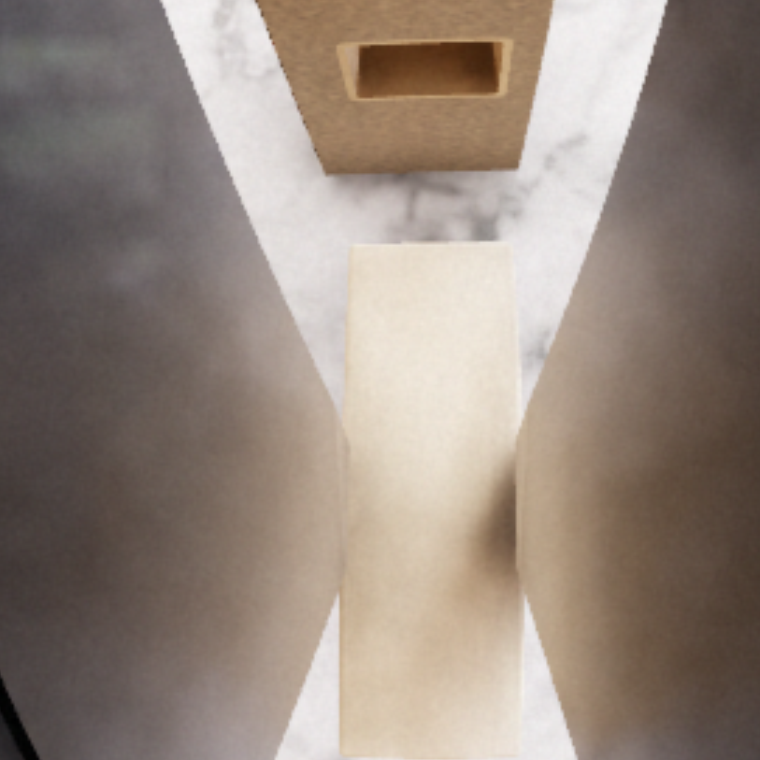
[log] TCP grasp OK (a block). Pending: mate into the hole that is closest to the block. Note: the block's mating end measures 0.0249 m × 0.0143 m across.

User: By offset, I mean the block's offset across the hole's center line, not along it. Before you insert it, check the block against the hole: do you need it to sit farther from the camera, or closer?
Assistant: Closer
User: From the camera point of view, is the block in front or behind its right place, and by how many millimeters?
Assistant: Behind, 3.6 mm
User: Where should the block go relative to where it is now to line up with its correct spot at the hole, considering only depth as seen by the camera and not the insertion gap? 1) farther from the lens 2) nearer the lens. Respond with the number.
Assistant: 2
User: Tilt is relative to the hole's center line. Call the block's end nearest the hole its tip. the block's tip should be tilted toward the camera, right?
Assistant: yes
